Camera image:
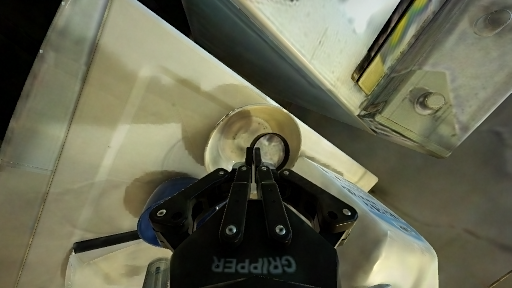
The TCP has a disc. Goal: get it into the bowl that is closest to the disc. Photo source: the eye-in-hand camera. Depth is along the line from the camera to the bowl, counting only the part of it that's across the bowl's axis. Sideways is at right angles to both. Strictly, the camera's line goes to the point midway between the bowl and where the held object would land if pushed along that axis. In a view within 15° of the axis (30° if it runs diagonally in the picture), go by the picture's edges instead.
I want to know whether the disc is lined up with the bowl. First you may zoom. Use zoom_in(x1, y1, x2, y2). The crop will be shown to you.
zoom_in(150, 40, 350, 240)
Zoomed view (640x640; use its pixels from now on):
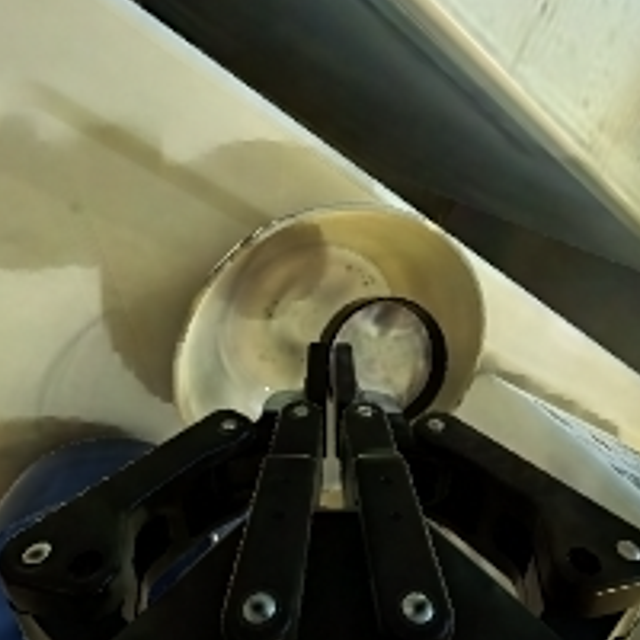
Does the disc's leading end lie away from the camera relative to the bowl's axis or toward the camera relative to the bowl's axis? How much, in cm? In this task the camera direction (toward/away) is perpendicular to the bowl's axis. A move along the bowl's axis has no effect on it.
0.8 cm toward
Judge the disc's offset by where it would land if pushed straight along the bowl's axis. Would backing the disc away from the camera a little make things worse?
No
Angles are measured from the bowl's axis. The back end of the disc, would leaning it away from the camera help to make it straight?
Yes
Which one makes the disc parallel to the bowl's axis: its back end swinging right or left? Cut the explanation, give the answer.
left
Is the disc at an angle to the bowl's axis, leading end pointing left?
yes
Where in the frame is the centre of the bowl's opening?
x=344, y=368
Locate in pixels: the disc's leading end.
x=375, y=358
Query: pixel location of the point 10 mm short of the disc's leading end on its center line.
x=386, y=362
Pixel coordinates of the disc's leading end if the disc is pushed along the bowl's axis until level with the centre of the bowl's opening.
x=360, y=339
